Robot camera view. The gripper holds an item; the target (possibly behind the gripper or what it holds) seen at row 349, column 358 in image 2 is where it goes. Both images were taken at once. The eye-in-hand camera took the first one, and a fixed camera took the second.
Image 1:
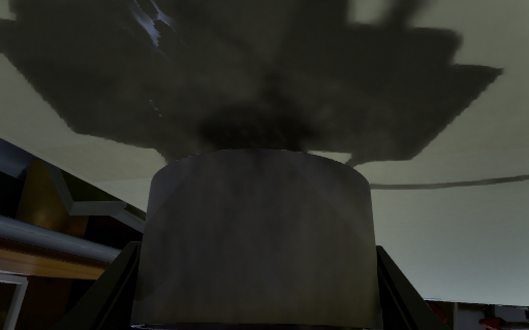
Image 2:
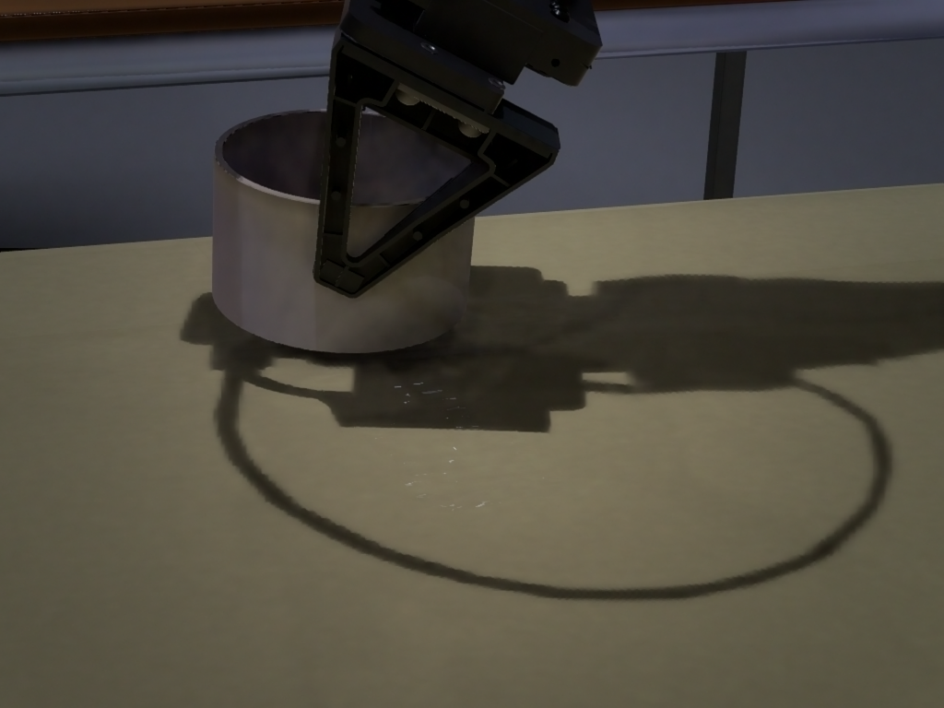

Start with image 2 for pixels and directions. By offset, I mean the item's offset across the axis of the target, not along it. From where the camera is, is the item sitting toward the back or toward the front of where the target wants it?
back
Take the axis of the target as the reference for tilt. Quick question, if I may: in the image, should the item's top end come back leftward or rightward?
It should come back 3° leftward.
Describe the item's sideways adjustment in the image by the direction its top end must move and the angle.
Left, 3°
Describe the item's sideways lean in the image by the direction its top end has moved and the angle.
Right, 3°
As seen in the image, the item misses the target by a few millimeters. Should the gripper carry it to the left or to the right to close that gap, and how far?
To the right, 5.8 mm
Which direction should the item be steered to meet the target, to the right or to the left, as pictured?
It should be steered to the right.
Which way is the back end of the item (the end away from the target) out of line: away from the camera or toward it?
Toward it
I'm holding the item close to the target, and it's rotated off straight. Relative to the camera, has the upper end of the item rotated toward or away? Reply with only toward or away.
toward
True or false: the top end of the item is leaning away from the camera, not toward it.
False
